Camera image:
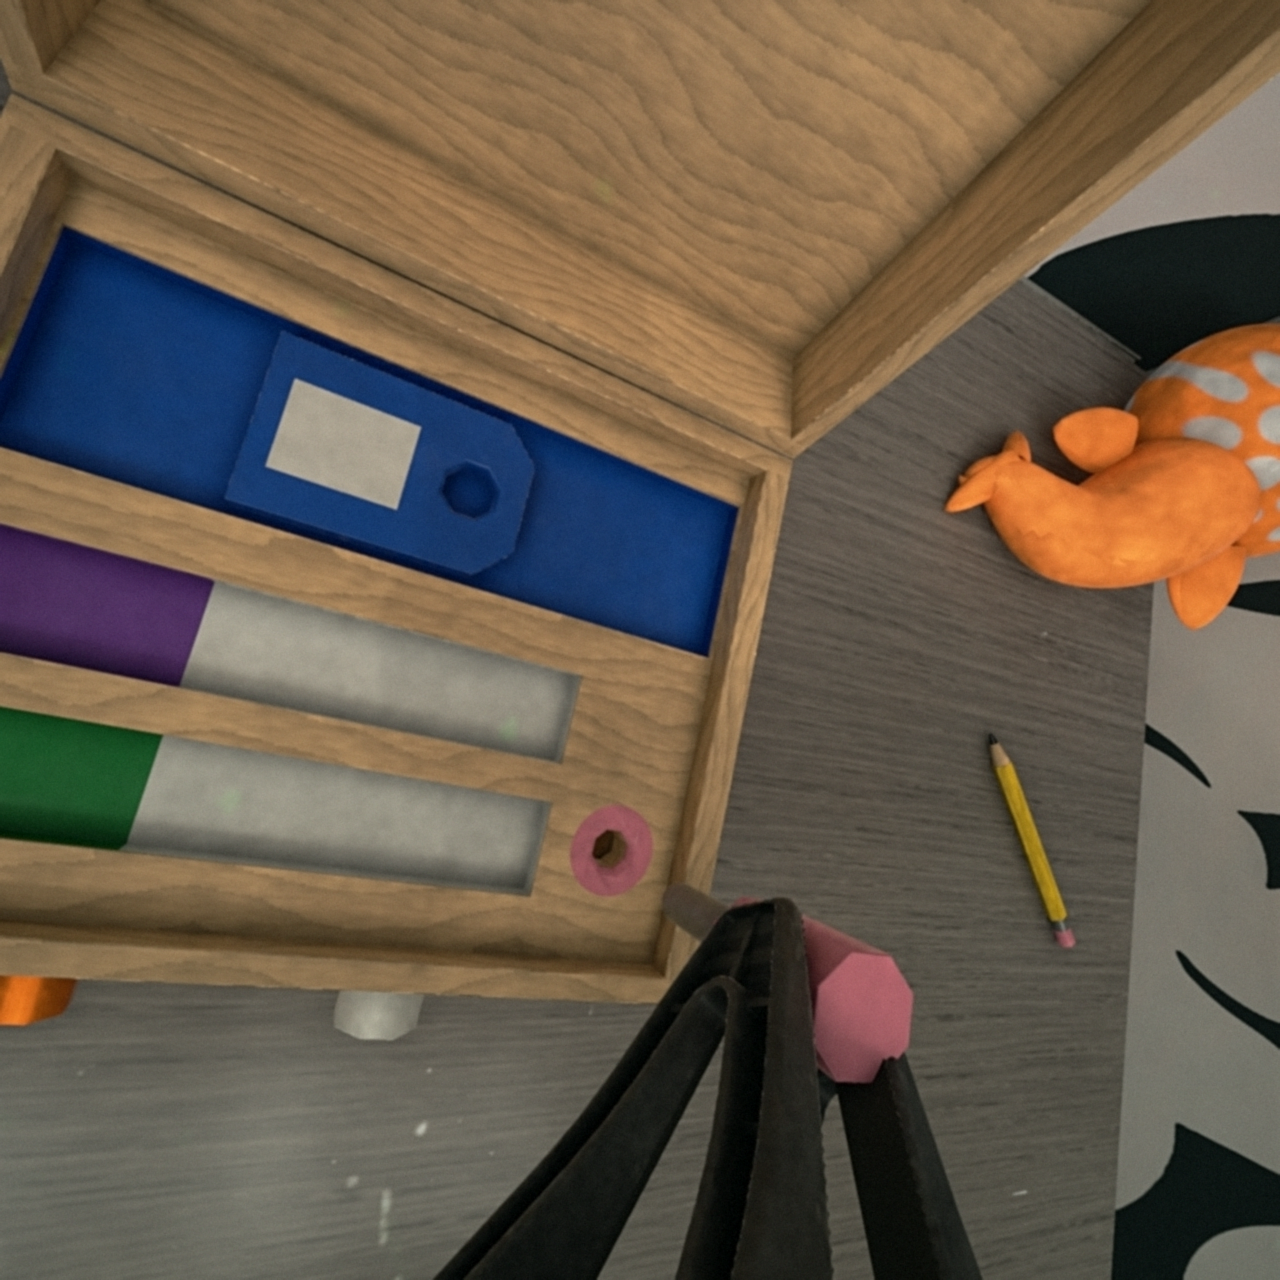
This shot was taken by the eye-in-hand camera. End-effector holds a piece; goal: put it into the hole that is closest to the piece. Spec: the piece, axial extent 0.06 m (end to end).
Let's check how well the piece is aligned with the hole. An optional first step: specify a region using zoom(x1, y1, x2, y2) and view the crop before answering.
zoom(530, 770, 750, 990)
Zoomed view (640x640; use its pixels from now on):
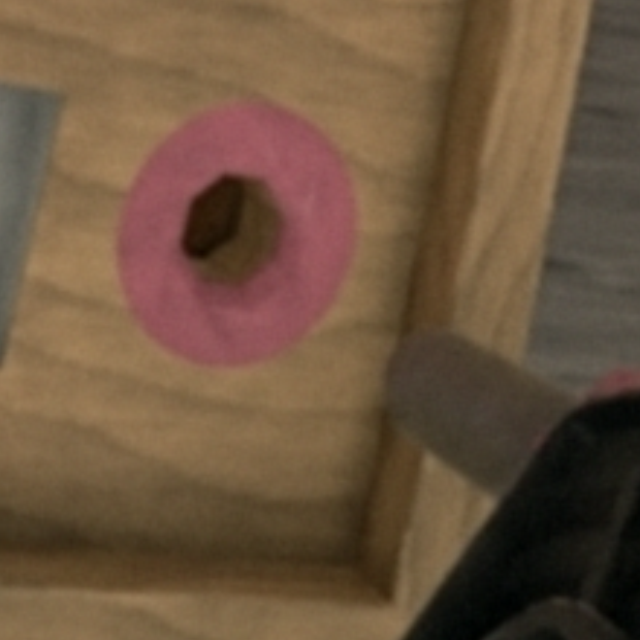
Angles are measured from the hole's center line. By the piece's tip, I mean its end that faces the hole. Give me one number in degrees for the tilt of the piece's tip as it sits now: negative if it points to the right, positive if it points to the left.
-4.0°
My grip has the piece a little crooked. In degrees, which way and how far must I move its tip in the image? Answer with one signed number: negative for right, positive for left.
4.0°
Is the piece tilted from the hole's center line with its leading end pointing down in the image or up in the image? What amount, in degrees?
4.0° down
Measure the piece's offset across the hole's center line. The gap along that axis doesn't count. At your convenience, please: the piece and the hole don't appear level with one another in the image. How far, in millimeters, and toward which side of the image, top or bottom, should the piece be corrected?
Toward the top, 4 mm
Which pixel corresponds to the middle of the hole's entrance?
(240, 234)
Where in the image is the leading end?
(413, 372)
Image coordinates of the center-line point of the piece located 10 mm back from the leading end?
(472, 409)
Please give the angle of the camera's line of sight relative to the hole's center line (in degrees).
26.6
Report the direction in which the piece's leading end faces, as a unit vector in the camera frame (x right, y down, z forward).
[-0.35, 0.13, 0.93]
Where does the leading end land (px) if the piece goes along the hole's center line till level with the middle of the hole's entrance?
(271, 277)
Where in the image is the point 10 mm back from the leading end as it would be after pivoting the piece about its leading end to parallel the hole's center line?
(482, 418)
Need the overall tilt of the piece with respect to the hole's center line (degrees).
5.7
